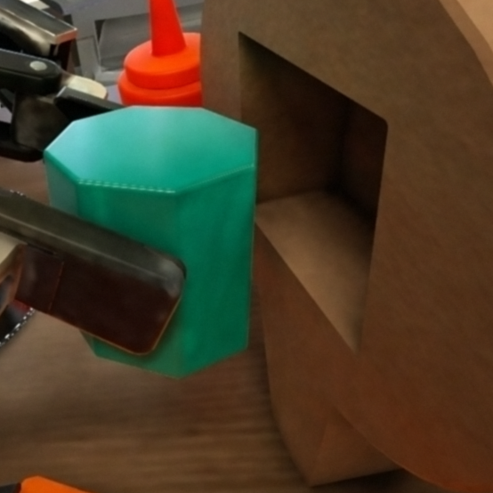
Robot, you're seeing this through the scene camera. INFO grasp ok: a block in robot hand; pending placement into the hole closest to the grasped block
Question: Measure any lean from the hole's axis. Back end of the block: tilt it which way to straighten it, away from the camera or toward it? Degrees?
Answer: Toward the camera, 18°
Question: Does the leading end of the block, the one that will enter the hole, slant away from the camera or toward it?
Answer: toward
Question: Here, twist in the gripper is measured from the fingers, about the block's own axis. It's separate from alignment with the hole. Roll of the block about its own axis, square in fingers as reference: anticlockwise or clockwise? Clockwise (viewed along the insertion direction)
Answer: Anticlockwise
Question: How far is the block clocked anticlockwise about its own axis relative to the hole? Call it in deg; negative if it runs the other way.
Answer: +7
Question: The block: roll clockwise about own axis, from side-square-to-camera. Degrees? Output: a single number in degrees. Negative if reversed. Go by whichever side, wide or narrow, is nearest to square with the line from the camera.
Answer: +35
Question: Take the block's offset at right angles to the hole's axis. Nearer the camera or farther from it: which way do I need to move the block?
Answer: Nearer the camera.
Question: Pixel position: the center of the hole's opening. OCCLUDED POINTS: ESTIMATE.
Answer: (292, 179)
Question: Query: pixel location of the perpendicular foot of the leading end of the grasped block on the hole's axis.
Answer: (248, 189)
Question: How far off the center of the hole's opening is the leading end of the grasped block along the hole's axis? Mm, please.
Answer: 8.0 mm
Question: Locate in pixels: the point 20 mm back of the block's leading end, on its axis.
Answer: (146, 228)
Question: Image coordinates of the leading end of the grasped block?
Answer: (252, 241)
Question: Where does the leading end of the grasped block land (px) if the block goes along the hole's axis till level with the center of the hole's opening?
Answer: (294, 231)
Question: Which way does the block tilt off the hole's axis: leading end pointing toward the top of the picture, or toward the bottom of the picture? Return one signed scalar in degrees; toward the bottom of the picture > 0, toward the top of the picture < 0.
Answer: +20
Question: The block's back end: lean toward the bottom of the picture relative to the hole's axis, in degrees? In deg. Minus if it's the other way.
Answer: -20
